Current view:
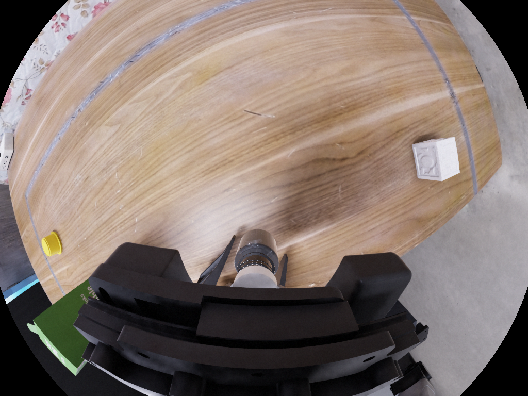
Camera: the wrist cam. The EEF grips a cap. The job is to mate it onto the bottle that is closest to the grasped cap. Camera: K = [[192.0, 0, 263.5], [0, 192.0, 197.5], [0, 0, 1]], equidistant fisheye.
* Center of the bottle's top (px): (255, 279)
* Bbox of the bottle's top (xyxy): [236, 263, 273, 293]
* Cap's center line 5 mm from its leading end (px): (255, 287)
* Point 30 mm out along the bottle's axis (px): (253, 299)
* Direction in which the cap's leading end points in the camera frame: [0.00, 0.04, 1.00]
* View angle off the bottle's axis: 33 deg
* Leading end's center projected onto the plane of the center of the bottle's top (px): (255, 280)
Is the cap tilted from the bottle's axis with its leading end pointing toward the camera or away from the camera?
Away
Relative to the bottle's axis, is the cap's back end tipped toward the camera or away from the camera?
Toward
